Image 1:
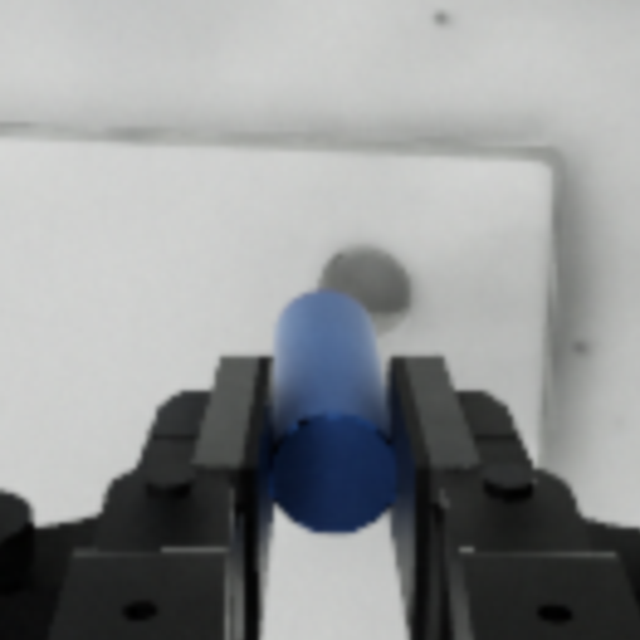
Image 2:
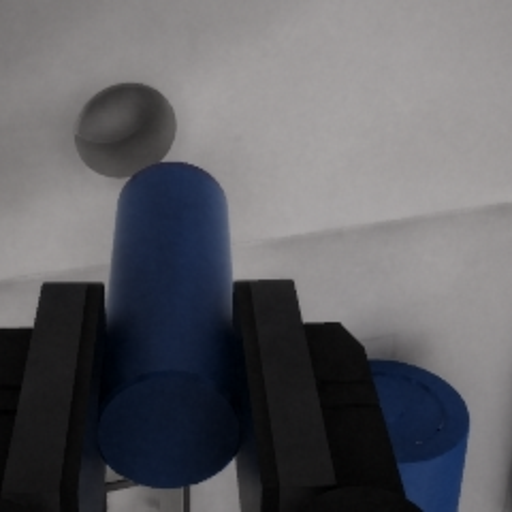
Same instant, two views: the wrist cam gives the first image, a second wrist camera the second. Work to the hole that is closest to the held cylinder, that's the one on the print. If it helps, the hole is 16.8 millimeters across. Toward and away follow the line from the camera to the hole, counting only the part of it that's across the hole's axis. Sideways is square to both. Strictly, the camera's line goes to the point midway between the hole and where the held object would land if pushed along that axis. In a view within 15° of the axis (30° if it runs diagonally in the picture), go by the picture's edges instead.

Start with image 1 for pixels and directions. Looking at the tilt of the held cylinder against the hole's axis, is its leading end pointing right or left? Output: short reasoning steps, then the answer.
Leading end at (324, 336)
50 mm back along its center line: (328, 475)
If it were straight, that would be at (220, 463)
The difference has a component of 105.4 px right
At about 8.03 px/mm, that's 105.4 / 8.03 = 13.1 mm
Its tail end leans asin(13.1 / 50) = 15° that way, so its leading end points left
So: left
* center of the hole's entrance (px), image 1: (364, 292)
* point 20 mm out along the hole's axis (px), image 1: (337, 325)
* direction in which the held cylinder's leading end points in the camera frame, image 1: [0.03, -0.29, 0.96]
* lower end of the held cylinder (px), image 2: (172, 209)
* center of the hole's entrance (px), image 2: (126, 131)
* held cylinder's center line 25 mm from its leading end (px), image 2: (173, 303)
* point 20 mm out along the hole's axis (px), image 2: (157, 187)
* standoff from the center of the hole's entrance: 26.8 mm
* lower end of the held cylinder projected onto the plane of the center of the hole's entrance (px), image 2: (128, 132)
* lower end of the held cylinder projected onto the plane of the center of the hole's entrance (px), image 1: (362, 290)
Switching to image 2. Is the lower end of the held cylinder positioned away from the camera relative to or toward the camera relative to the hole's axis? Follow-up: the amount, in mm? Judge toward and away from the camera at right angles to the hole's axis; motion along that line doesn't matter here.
0.4 mm away
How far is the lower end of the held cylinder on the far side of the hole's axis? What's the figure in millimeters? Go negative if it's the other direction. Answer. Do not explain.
0.4
